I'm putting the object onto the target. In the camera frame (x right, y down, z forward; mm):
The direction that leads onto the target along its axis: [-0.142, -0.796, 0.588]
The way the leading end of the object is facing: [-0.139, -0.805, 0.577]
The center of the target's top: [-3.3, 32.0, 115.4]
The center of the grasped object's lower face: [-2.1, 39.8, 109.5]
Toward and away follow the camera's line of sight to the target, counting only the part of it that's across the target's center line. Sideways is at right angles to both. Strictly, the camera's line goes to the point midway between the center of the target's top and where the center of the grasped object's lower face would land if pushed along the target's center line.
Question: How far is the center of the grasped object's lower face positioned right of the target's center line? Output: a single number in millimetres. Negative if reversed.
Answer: -0.2
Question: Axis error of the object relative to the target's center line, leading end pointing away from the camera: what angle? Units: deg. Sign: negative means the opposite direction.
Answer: -1
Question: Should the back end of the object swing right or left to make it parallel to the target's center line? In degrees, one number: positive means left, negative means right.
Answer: 0
